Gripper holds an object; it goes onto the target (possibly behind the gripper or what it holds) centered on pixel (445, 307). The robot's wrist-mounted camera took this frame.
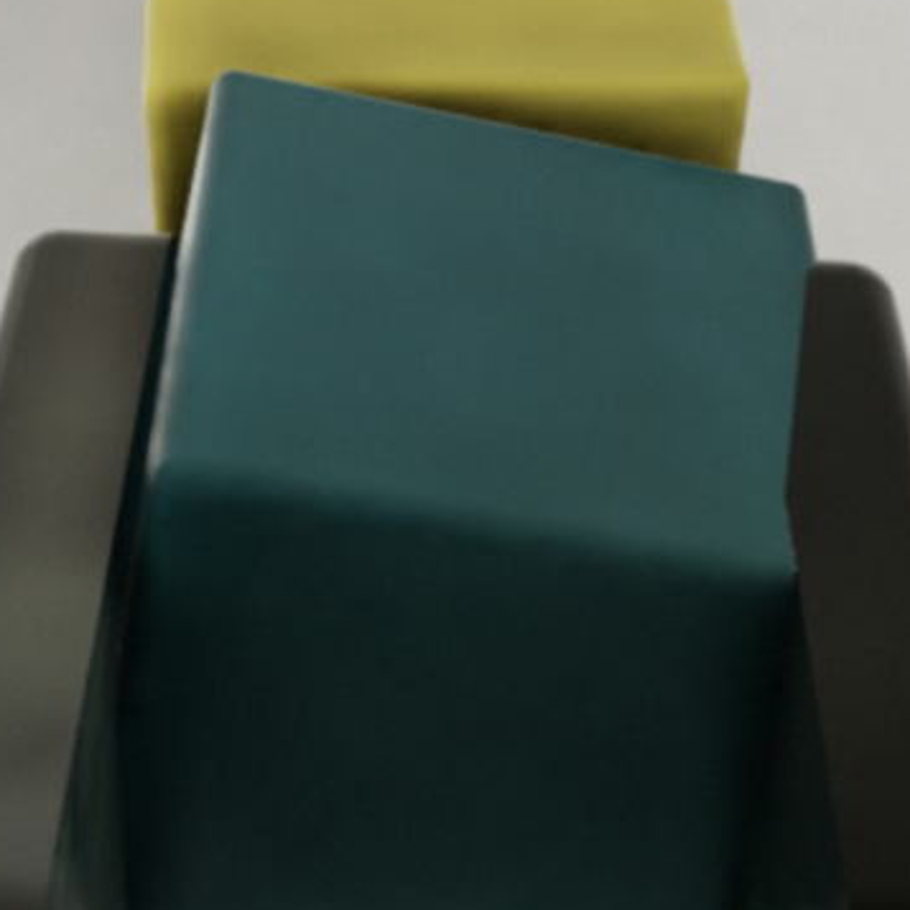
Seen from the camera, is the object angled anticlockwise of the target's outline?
No

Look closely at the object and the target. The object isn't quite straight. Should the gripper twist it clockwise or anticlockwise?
anticlockwise

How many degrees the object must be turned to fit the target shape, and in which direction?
12° counterclockwise

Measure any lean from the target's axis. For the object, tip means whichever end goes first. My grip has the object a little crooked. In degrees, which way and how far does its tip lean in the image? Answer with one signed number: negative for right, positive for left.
-4°

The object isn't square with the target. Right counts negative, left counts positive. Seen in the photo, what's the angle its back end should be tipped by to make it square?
-4°

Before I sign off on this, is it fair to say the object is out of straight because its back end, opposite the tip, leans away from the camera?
No

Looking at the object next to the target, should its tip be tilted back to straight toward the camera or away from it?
Its tip should be tilted back toward the camera.

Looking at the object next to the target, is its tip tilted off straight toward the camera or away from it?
Its tip is tilted off away from the camera.
